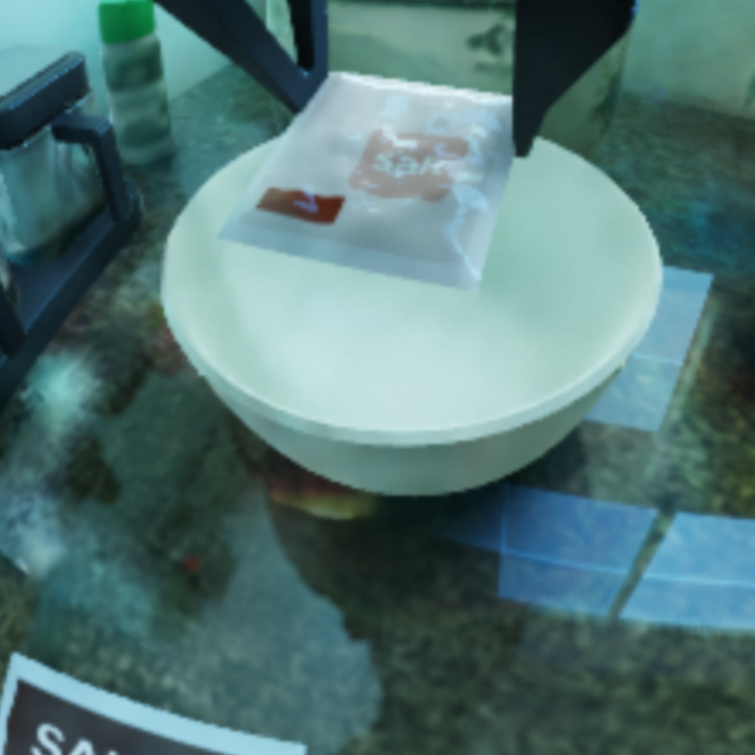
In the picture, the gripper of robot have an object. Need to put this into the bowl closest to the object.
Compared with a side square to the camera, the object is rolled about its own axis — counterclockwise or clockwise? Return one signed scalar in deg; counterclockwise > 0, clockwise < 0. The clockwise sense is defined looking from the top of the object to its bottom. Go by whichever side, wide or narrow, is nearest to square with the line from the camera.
-24
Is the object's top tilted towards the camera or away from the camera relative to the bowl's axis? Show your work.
If it were straight, the object would be seen about 60° from end-on
It's seen about 49° from end-on
Its top leans 60 - 49 = 11° towards the camera, so its bottom points away from the camera
So: towards
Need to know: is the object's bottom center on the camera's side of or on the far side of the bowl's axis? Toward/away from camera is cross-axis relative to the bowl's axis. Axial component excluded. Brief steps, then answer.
Bottom at (385, 160), bowl at (409, 224)
Gap along the axis ≈ 33.8 mm
Pushed straight in, it lands at (389, 262)
Its miss has a component of 37.5 px towards the camera
Scale that way ≈ 2.02 px/mm
Offset = 37.5 / 2.02 = 18.6 mm
So: camera's side
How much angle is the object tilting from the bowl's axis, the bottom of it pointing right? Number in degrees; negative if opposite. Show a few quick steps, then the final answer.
Bottom at (385, 160)
10 mm back along its center line: (382, 129)
If it were straight, that would be at (385, 125)
The difference has a component of 2.8 px left
At about 3.93 px/mm, that's 2.8 / 3.93 = 0.7 mm
Its top leans asin(0.7 / 10) = 4° that way, so its bottom points right
So: 4
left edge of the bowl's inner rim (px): (177, 229)
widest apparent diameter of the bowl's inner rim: 482 px
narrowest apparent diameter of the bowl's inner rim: 310 px
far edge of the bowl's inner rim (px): (405, 116)
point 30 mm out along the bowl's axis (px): (408, 139)
